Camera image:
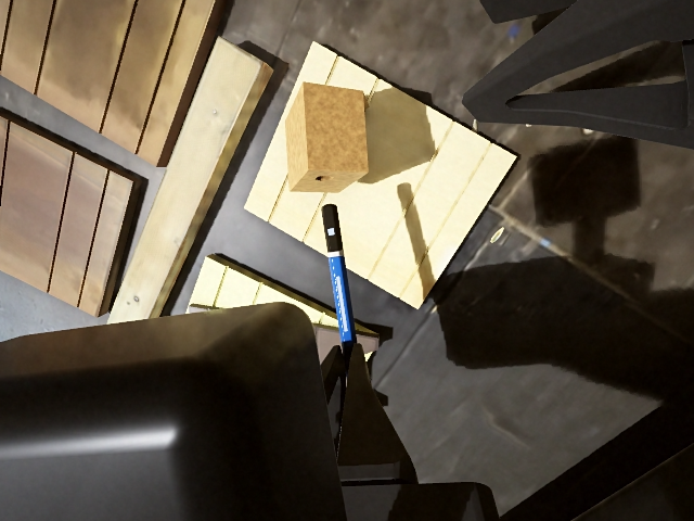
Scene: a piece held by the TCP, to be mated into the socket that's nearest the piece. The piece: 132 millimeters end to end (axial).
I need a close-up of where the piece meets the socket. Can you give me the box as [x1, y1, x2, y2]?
[230, 150, 360, 280]
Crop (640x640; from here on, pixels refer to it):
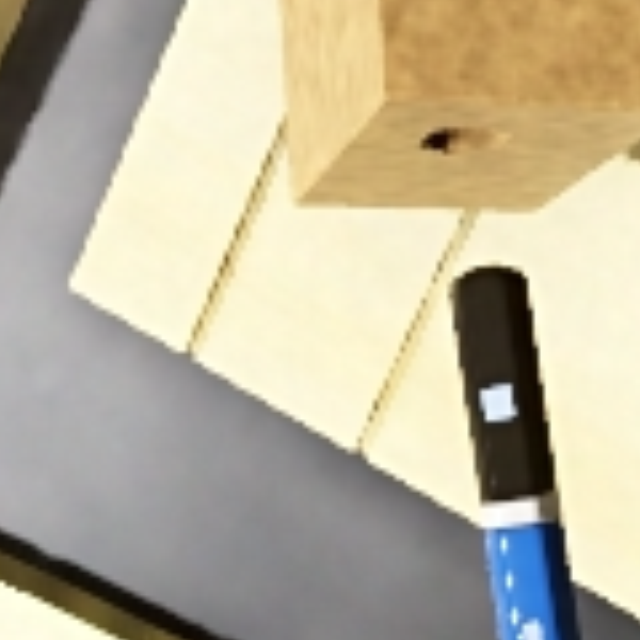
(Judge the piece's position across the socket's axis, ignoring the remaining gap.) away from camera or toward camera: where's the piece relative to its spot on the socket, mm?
away from camera, 4 mm
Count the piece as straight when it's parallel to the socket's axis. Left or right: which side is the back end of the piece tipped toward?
Right
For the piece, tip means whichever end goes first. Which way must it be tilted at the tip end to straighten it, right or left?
right
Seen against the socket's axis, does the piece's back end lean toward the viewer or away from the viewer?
Away
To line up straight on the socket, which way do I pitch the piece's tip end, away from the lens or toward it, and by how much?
Away from the lens, 5°
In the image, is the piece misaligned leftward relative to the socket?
No
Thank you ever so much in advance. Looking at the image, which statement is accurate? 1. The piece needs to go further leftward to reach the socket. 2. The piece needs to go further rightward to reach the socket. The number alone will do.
1
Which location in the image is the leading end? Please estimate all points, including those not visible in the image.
(484, 266)
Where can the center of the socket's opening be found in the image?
(464, 140)
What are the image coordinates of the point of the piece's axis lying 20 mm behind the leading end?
(515, 468)
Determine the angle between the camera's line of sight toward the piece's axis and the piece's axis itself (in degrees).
84°
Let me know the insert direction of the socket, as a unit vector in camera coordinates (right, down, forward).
[-0.06, -1.00, 0.03]
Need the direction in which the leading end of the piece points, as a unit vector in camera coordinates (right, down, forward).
[-0.15, -0.99, -0.07]
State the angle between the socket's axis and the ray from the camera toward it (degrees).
75°
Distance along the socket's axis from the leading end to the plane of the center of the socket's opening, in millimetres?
12 mm
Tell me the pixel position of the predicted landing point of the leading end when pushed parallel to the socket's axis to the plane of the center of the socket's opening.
(477, 149)
